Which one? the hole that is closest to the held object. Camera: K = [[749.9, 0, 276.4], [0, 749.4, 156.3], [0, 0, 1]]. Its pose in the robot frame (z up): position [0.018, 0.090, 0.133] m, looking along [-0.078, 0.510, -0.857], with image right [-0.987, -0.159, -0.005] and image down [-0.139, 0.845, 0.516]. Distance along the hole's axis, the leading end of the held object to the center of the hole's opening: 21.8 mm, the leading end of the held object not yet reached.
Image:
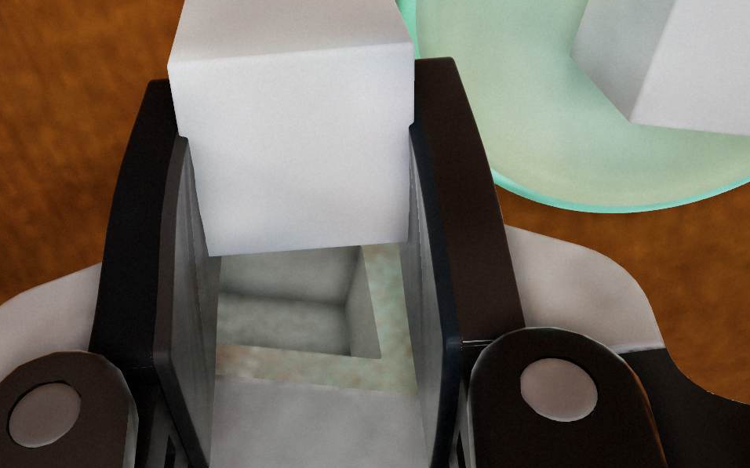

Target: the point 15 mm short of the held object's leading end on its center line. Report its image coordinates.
(293, 85)
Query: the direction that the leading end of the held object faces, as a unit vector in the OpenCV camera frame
[0.09, 0.85, 0.52]
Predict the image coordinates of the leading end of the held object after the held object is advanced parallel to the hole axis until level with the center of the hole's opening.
(274, 317)
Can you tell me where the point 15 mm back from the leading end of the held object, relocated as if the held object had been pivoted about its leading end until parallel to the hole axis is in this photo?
(324, 86)
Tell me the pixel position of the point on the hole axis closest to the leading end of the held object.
(315, 165)
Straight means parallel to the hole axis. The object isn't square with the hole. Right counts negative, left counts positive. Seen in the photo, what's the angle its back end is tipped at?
14°
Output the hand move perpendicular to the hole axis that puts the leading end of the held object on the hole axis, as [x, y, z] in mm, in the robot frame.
[-2.0, 0.0, -6.8]
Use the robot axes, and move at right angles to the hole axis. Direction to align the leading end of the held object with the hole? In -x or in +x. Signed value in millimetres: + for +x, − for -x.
-2.0
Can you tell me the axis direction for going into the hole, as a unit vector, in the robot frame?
[0.00, 1.00, 0.00]
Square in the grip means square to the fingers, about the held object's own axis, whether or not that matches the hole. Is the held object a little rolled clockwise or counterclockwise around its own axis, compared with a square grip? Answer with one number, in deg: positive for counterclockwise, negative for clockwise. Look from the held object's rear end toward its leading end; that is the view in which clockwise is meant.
2
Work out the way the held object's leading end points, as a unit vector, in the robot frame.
[-0.24, 0.97, 0.00]
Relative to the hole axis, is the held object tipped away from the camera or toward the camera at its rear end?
Toward
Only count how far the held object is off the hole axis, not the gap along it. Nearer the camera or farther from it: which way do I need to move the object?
Farther from it.
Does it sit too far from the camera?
No.
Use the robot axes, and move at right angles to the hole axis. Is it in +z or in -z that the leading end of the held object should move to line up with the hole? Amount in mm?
-z, 6.8 mm
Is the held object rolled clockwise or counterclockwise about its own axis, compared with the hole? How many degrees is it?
0°
